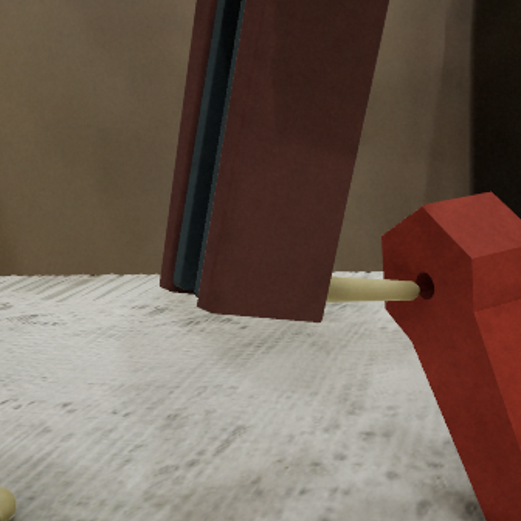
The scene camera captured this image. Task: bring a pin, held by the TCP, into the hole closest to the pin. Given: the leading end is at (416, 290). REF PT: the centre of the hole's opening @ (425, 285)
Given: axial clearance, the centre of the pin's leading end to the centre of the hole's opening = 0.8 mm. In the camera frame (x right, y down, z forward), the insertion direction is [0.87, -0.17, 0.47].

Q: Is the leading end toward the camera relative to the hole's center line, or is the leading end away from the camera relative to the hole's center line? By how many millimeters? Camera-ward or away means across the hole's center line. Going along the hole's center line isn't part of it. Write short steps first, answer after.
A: Leading end at (416, 290), hole at (425, 285)
Gap along the axis ≈ 0.8 mm
Pushed straight in, it lands at (419, 290)
Its miss has a component of 6.4 px away from the camera
Scale that way ≈ 3.29 px/mm
Offset = 6.4 / 3.29 = 1.9 mm
Final answer: 1.9 mm away

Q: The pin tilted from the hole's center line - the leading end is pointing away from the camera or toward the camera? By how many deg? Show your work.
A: Leading end at (416, 290)
10 mm back along its center line: (368, 290)
If it were straight, that would be at (371, 302)
The difference has a component of 1.0 px away from the camera
At about 3.08 px/mm, that's 1.0 / 3.08 = 0.3 mm
Its back end leans asin(0.3 / 10) = 2° that way, so its leading end points toward the camera
Final answer: 2° toward

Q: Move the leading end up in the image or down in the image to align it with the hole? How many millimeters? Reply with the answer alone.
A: 0.5 mm up

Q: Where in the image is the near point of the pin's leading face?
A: (421, 289)

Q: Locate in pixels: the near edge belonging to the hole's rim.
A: (433, 283)

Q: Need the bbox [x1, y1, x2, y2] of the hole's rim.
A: [416, 272, 434, 299]

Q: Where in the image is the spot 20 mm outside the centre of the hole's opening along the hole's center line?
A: (333, 308)

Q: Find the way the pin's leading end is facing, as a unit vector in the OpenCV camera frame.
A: [0.91, 0.04, 0.41]

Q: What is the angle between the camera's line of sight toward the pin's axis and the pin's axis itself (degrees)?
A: 57

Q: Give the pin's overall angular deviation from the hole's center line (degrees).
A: 13
